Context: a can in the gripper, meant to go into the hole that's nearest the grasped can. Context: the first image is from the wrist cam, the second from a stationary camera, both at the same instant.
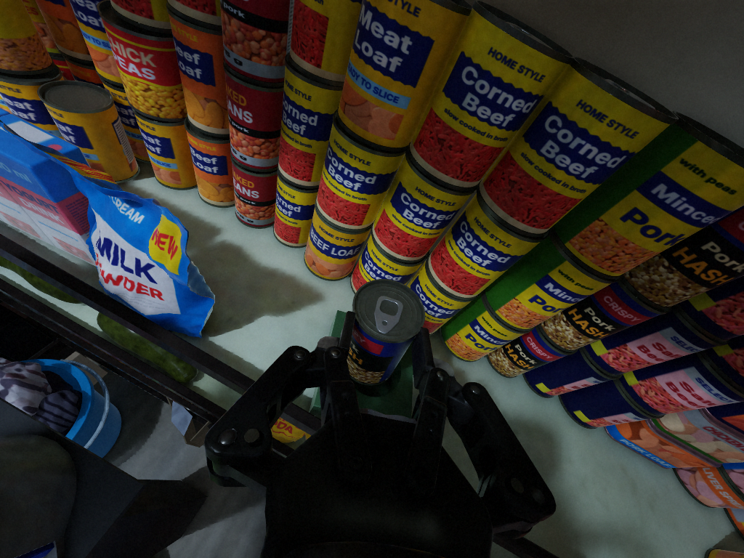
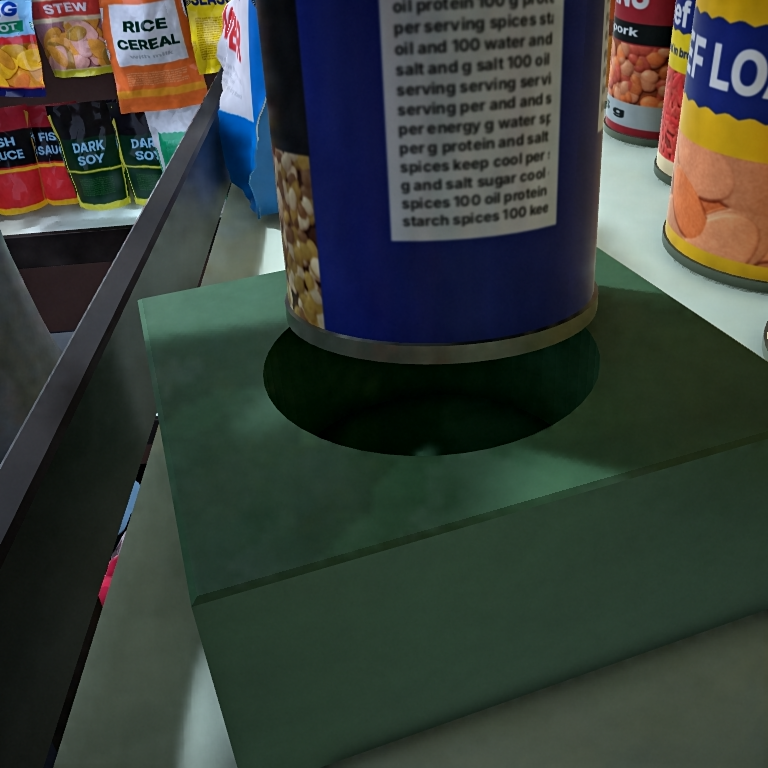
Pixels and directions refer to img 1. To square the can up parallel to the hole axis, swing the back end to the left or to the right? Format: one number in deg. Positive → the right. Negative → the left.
6
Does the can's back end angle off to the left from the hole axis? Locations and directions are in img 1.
Yes
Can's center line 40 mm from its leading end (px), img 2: (432, 53)
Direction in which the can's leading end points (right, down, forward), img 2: [0.06, 0.90, 0.42]
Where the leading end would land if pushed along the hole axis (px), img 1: (367, 358)
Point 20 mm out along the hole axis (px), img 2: (423, 242)
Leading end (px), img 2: (439, 302)
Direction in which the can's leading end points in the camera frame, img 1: [-0.19, 0.64, 0.74]
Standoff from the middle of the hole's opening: 5.2 mm
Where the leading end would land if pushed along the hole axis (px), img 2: (440, 328)
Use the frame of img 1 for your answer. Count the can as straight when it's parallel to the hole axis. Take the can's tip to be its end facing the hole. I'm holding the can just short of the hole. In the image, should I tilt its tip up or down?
Up
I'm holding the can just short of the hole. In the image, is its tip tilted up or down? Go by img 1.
Down
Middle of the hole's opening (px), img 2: (428, 353)
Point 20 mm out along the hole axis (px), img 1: (380, 358)
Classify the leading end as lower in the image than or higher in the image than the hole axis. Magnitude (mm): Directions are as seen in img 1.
Higher, 5.9 mm
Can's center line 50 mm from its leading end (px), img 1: (380, 330)
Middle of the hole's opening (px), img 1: (373, 365)
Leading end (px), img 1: (368, 356)
